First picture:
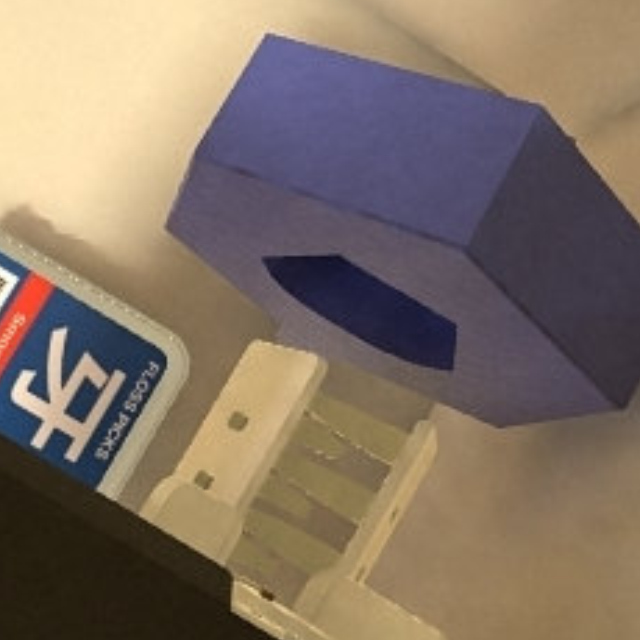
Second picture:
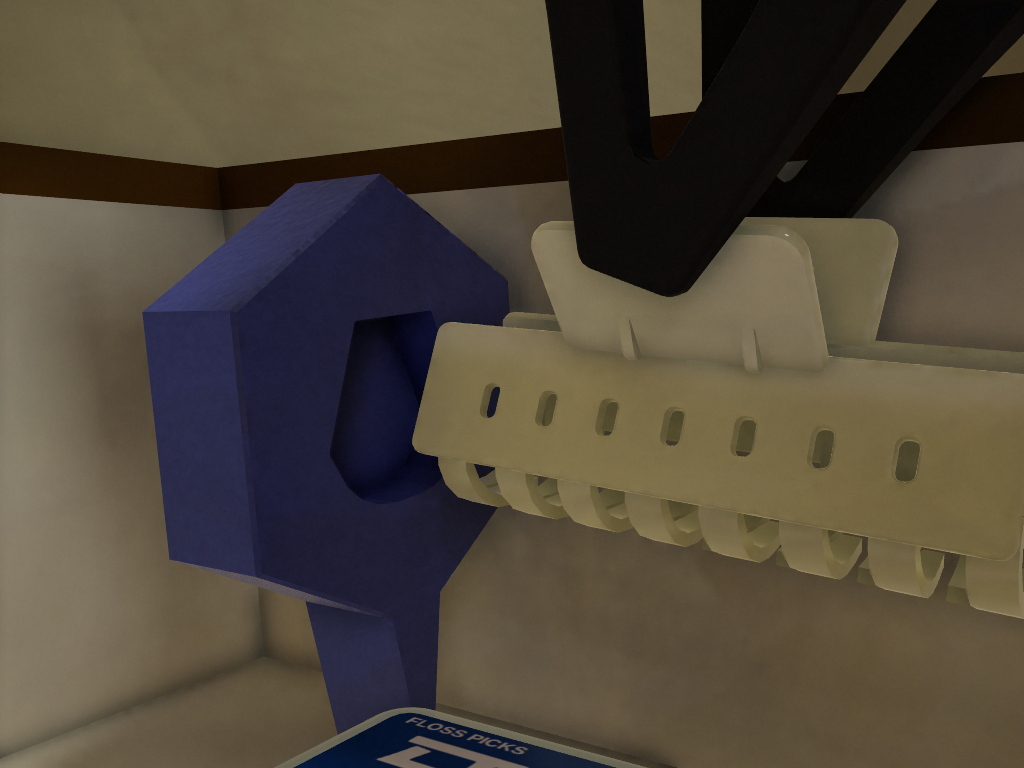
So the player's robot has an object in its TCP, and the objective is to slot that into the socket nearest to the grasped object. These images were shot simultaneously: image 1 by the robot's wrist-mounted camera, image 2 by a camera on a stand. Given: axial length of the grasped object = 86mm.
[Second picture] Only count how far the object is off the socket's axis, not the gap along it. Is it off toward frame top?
Yes
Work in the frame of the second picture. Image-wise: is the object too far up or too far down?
Too far up
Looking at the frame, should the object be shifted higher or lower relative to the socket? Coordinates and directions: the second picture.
Lower
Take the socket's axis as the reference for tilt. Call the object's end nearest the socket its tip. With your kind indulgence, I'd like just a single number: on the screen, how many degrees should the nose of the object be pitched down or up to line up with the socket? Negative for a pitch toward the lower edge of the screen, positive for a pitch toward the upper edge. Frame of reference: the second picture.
-4°
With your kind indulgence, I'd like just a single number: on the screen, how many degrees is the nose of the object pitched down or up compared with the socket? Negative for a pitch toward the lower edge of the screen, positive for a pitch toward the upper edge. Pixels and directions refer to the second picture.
+4°
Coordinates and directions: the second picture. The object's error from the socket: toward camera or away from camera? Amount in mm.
Away from camera, 4 mm.
